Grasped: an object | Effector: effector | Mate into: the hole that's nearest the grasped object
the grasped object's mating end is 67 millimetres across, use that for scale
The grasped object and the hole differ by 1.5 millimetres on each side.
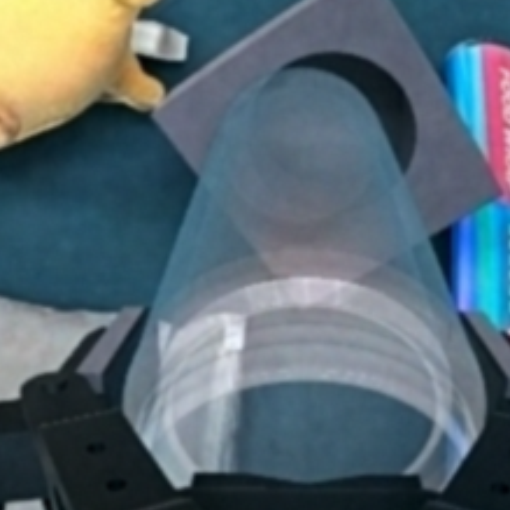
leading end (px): [300, 146]
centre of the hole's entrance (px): [332, 135]
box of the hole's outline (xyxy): [246, 52, 416, 214]
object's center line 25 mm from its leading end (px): [300, 166]
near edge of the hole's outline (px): [327, 52]
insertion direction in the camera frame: [0.04, -0.49, 0.87]
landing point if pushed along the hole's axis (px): [300, 143]
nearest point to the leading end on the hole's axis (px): [332, 138]
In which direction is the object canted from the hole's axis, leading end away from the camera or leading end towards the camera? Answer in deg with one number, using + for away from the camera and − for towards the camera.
-1
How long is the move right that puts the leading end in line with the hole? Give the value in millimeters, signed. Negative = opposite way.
+13.1
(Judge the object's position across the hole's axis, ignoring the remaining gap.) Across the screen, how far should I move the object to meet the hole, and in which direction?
13.1 mm to the right
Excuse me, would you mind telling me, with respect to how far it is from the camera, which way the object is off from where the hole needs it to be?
Too far from the camera
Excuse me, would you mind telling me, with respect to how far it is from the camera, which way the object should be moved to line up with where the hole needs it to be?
Nearer the camera
